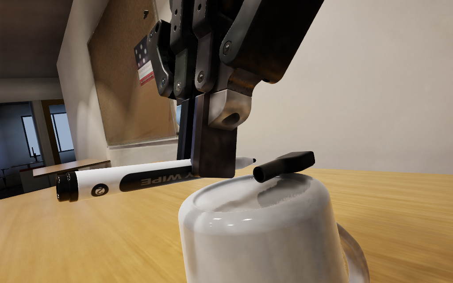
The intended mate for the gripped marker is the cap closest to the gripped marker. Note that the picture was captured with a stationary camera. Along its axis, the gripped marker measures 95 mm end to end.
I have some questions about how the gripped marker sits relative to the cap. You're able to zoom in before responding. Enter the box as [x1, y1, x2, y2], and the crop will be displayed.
[200, 120, 300, 220]
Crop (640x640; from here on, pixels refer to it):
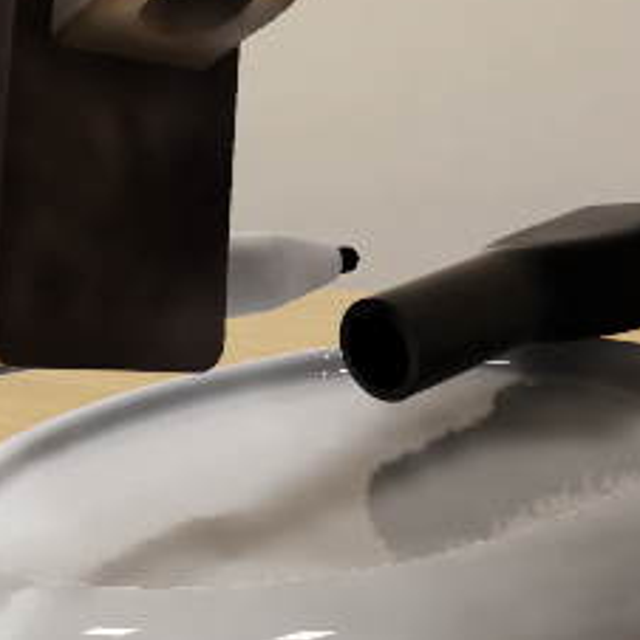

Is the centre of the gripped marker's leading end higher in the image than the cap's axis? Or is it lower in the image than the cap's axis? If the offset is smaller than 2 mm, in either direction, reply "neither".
higher

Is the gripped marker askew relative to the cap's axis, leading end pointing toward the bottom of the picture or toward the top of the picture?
down

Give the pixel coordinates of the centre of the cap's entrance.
[377, 351]

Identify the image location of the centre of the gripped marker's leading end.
[360, 257]

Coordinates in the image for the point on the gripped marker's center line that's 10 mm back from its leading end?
[278, 268]

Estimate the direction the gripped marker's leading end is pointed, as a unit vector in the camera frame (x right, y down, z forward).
[0.78, -0.05, 0.63]

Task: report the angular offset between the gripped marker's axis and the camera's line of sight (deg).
44.7

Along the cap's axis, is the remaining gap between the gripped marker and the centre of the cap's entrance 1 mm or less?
yes

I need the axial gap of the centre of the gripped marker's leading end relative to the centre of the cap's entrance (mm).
0.0

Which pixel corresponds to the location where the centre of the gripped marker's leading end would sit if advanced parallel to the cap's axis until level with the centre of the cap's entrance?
[360, 257]

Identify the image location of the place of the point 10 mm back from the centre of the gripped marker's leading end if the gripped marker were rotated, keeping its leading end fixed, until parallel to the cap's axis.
[282, 284]
